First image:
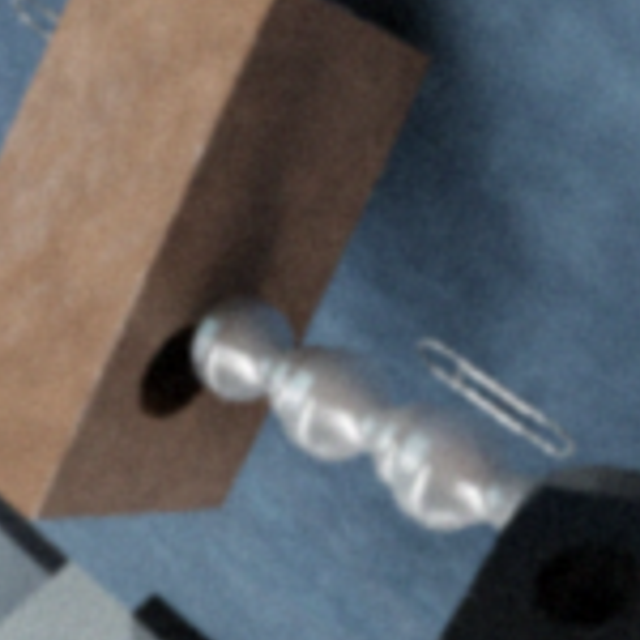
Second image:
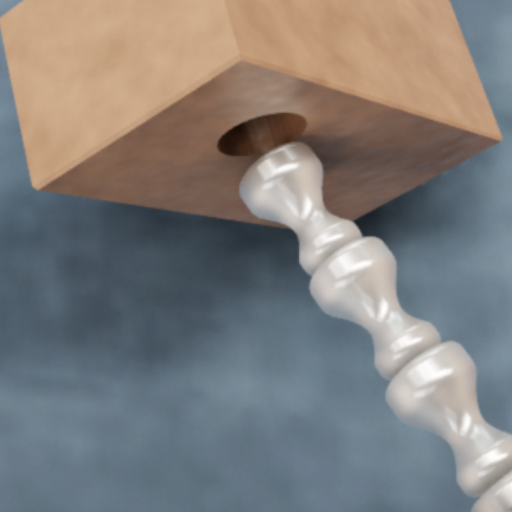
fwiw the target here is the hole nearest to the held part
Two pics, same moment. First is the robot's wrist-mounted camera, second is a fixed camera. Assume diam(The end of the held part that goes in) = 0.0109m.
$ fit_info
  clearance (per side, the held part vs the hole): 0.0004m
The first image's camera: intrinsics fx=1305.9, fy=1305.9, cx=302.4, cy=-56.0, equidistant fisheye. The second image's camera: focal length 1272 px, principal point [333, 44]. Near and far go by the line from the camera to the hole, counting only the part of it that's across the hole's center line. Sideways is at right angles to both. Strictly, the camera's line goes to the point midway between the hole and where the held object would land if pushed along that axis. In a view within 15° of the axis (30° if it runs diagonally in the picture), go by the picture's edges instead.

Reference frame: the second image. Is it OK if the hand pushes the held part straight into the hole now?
No. Tilt the held part's rear end 18° to the left and 5° away from the viewer, pivoting on its leading end. Shift the held part 5.9 mm toward the viewer. Then guide it straight in.
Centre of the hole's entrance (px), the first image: [179, 371]
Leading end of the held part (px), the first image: [231, 342]
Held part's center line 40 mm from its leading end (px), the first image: [499, 491]
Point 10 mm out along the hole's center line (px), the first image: [248, 417]
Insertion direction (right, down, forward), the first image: [-0.75, -0.29, 0.59]
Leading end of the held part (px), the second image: [272, 167]
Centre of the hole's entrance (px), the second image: [262, 135]
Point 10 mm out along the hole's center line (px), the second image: [283, 207]
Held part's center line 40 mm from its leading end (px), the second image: [459, 424]
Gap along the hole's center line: 2.3 mm
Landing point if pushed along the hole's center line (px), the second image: [267, 151]
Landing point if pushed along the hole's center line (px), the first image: [215, 332]
